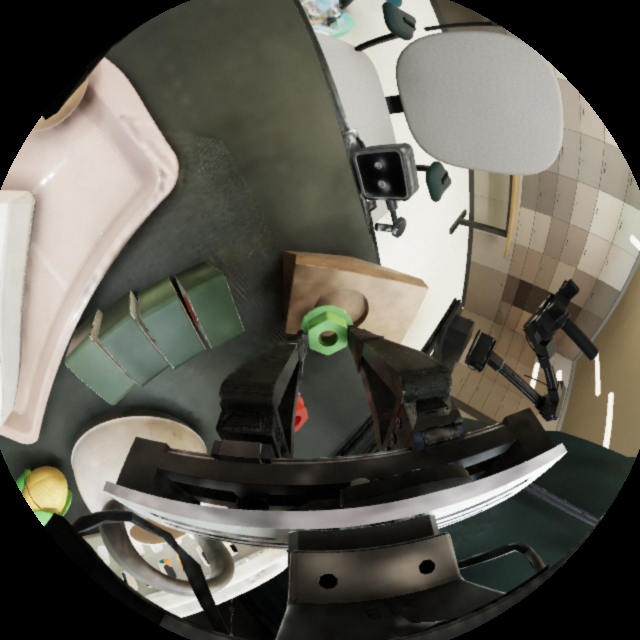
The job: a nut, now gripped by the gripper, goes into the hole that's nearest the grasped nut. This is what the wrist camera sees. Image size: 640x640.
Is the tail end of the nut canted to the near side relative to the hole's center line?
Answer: yes
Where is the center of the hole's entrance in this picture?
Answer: (341, 311)
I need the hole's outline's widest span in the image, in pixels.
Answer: 55 px
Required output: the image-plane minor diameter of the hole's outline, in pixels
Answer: 44 px
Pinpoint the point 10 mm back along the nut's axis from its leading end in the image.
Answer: (327, 335)
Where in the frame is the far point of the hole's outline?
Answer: (343, 331)
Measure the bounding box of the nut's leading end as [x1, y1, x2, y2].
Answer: [300, 304, 352, 347]
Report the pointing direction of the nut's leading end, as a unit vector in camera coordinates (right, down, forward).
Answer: [-0.04, -0.52, 0.85]
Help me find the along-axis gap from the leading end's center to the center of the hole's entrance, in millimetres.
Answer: 16.0 mm
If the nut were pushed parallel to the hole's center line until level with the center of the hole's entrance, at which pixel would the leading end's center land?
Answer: (325, 312)
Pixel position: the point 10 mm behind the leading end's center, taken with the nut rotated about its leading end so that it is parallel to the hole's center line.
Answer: (327, 337)
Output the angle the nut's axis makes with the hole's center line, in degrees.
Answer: 6.6°
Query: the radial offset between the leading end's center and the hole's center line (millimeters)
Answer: 11.7 mm
